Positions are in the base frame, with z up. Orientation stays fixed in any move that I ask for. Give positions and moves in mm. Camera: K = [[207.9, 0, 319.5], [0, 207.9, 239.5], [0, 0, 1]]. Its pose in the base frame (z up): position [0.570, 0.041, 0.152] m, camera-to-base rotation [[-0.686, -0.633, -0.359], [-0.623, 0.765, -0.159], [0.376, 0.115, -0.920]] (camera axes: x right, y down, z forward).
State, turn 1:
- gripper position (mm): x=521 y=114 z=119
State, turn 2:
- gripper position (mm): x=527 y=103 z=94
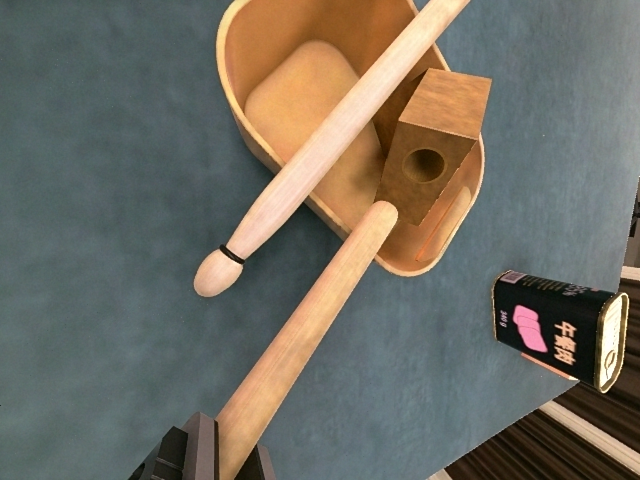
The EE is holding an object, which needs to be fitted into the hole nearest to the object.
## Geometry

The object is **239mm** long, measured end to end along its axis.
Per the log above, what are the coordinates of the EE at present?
x=527 y=103 z=94
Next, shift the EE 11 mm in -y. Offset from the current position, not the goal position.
x=0 y=-11 z=0
